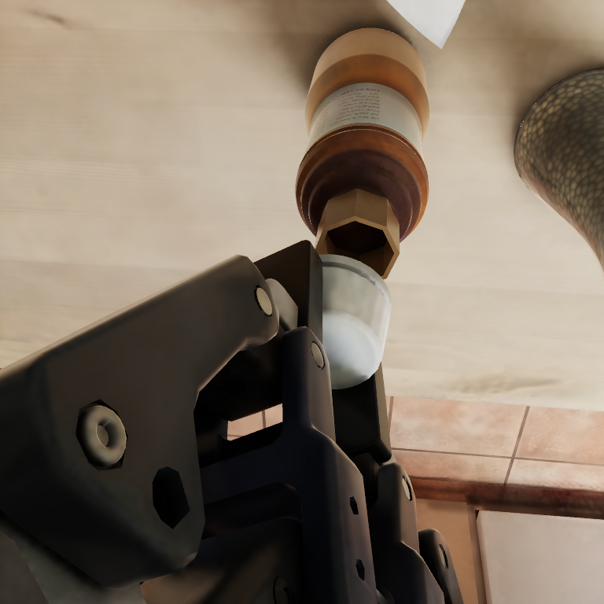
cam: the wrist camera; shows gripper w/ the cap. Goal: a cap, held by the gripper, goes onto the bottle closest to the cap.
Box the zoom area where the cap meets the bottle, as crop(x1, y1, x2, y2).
crop(250, 180, 440, 370)
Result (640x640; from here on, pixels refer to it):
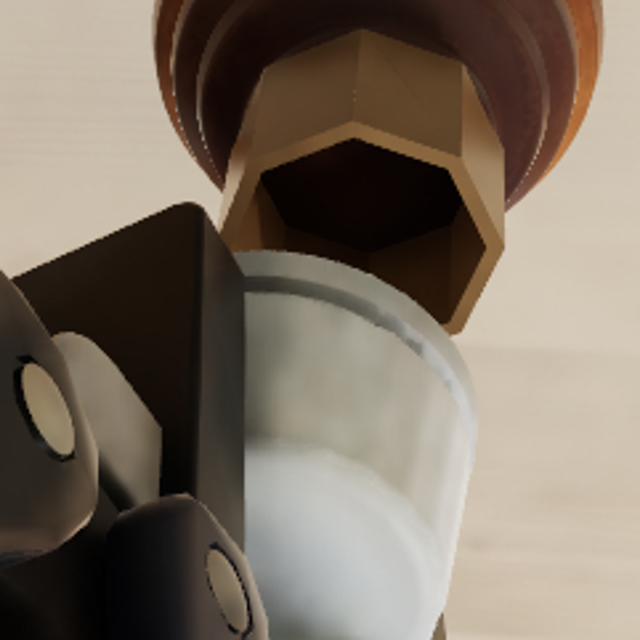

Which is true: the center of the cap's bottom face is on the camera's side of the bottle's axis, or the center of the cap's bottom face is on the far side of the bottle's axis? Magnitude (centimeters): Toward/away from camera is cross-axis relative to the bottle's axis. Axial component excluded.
0.04 cm to the far side

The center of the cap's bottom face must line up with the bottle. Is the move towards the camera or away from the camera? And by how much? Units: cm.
0.04 cm towards

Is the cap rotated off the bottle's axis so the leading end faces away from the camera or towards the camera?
Towards

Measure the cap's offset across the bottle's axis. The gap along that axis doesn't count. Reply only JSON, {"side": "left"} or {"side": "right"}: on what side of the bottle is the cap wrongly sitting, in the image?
{"side": "left"}

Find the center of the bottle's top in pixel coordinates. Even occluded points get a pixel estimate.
(357, 248)

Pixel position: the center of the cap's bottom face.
(281, 405)

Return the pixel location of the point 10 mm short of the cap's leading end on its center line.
(263, 493)

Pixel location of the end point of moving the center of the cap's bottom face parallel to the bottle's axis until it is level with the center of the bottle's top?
(301, 246)
